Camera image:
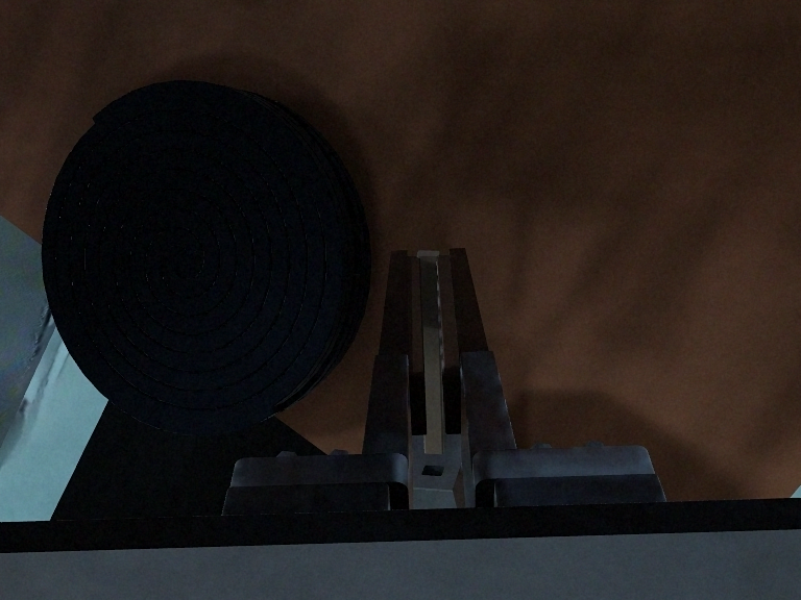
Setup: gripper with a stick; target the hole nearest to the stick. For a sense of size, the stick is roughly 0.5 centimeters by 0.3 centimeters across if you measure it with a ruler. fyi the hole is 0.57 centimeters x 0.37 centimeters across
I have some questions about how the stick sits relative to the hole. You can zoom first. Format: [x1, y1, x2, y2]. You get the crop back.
[350, 320, 520, 490]
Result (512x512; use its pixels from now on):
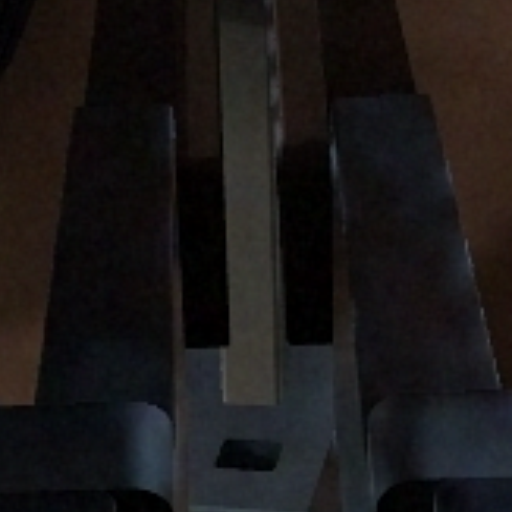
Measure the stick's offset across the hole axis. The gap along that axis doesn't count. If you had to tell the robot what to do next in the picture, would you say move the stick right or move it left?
I'd say move it left.
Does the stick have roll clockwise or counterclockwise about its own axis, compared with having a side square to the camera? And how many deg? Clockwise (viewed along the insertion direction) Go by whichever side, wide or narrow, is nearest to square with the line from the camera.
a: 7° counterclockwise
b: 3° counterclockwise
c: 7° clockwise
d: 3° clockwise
c
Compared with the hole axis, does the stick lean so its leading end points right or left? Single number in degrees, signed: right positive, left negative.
-10
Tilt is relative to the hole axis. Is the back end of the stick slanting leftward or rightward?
It slants rightward.
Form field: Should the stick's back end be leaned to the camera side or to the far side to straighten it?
The back end should be leaned 4° to the camera side.
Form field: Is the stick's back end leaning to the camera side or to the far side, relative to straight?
The back end leans 4° to the far side.
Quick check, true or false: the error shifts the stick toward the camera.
True
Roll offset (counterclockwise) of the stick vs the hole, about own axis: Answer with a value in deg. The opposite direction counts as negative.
+10
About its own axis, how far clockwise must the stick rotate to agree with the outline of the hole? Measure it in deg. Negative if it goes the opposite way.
+10
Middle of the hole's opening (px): [249, 454]
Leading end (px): [253, 394]
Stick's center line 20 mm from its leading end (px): [246, 199]
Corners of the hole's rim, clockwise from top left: [224, 437], [284, 442], [274, 472], [213, 467]
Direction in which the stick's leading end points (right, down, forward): [0.04, 0.89, 0.46]
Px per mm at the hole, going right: 11.2
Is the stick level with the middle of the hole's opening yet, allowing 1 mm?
No
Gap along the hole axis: 9.0 mm
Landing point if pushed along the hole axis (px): [272, 468]
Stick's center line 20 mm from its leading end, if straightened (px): [207, 216]
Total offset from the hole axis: 3.0 mm
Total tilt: 11°
